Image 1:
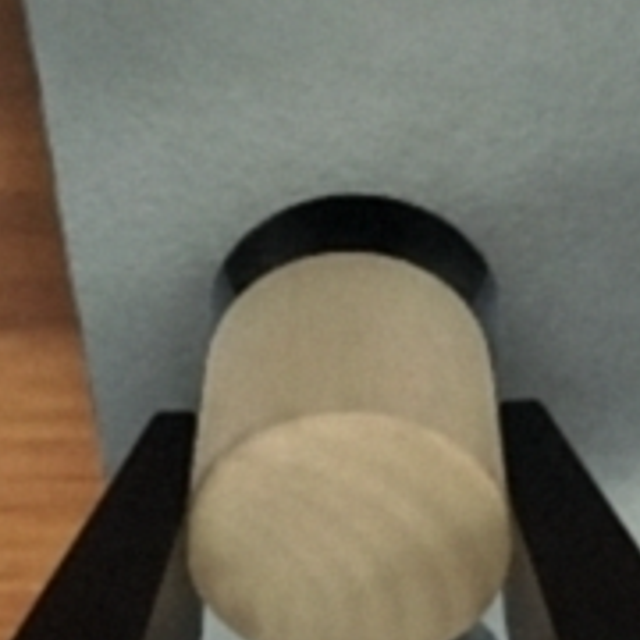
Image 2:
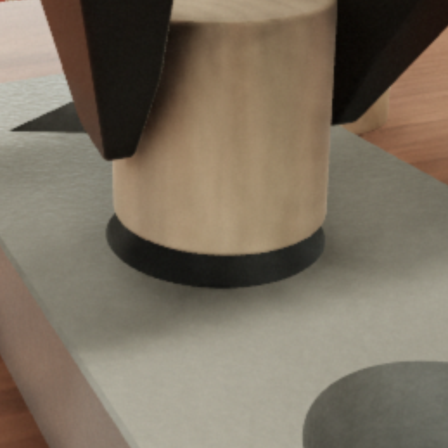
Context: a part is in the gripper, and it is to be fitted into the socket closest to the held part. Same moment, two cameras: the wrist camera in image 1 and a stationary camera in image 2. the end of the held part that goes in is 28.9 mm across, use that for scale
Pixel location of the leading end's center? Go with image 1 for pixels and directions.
[348, 373]

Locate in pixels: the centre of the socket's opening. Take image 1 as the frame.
[354, 326]

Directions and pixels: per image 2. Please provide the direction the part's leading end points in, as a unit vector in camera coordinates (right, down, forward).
[0.04, 0.94, 0.34]

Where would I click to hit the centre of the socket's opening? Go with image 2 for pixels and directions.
[213, 231]

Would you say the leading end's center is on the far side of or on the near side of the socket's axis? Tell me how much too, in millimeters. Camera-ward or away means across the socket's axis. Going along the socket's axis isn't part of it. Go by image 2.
Near side, 3 mm

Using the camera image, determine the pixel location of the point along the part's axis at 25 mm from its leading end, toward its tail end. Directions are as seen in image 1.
[348, 521]

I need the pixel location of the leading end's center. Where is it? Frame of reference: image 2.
[217, 207]

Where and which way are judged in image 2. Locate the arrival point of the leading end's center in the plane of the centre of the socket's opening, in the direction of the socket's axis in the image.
[217, 240]

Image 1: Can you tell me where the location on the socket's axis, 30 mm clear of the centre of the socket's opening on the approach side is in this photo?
[350, 500]

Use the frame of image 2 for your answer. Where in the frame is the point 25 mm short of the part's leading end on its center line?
[221, 32]

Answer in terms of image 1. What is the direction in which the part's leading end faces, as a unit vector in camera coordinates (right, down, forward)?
[0.03, -0.53, 0.85]

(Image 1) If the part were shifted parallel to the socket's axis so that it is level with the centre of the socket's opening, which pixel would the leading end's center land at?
[348, 346]

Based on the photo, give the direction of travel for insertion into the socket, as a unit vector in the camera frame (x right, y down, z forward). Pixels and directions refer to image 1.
[0.04, -0.54, 0.84]

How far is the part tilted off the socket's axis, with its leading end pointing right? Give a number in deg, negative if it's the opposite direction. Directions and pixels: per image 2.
0
